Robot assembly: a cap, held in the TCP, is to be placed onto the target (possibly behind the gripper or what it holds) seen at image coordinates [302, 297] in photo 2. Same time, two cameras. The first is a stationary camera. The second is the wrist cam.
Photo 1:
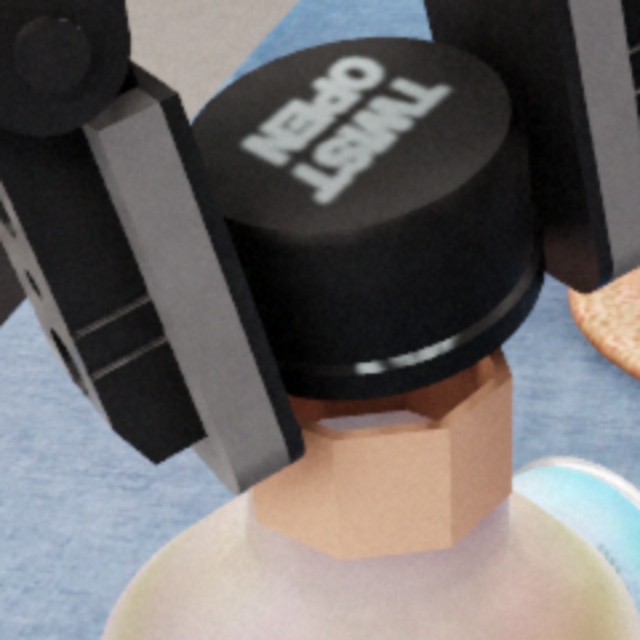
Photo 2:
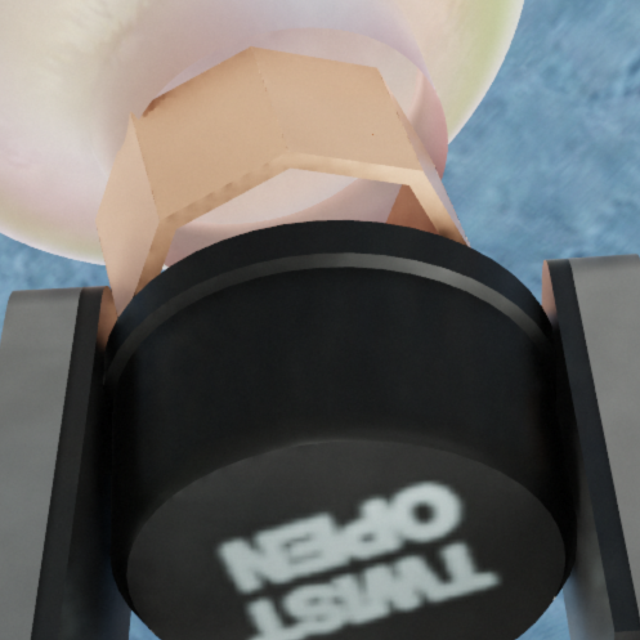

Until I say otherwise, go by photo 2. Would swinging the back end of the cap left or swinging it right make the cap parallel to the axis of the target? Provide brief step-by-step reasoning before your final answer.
Leading end at (332, 379)
10 mm back along its center line: (337, 490)
If it were straight, that would be at (365, 476)
The difference has a component of 31.4 px left
At about 14.62 px/mm, that's 31.4 / 14.62 = 2.1 mm
Its back end leans asin(2.1 / 10) = 12° that way, so its leading end points right
Final answer: Right
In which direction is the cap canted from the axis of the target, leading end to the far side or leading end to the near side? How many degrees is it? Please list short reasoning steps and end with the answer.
If it were straight, the cap would be seen about 45° from end-on
It's seen about 50° from end-on
Its back end leans 50 - 45 = 5° to the far side, so its leading end points to the near side
Final answer: 5° to the near side
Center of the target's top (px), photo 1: (373, 361)
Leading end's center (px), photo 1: (370, 277)
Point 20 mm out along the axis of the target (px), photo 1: (363, 173)
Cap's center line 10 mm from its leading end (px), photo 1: (352, 192)
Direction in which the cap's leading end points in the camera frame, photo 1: [0.17, 0.74, 0.65]
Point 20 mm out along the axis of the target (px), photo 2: (365, 484)
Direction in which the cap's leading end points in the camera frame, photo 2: [-0.06, -0.73, 0.68]
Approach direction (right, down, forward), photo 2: [-0.26, -0.63, 0.73]
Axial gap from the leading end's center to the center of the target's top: 9.3 mm
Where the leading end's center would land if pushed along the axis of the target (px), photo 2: (304, 297)
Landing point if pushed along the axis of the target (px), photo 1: (374, 361)
